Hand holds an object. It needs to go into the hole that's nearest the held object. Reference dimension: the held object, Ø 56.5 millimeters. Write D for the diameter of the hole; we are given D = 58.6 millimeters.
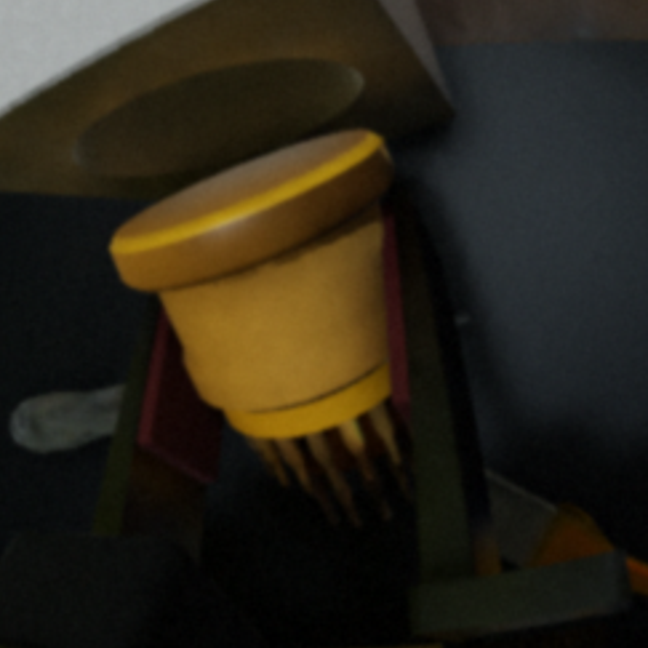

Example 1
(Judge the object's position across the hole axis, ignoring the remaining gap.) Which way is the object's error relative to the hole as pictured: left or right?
Right

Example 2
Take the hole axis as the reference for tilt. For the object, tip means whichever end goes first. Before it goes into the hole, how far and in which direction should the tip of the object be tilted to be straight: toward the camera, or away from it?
19° away from the camera

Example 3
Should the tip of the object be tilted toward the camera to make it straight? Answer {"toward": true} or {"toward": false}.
{"toward": false}

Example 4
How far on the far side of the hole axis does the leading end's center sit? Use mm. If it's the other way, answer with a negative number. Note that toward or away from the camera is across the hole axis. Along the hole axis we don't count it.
-1

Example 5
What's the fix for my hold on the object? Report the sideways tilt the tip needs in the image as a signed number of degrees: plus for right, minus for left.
7°

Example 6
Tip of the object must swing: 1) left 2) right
2

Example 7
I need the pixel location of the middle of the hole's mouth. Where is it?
[219, 126]

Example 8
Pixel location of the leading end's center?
[240, 179]

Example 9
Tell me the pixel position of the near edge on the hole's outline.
[204, 72]

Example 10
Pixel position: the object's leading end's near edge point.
[254, 197]

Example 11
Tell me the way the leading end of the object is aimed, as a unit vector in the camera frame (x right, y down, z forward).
[-0.36, -0.91, -0.20]

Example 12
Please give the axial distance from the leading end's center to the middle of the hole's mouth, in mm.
12 mm

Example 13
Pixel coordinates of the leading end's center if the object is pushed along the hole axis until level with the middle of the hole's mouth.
[225, 123]

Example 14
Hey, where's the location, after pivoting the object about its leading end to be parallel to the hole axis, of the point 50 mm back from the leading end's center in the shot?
[312, 431]
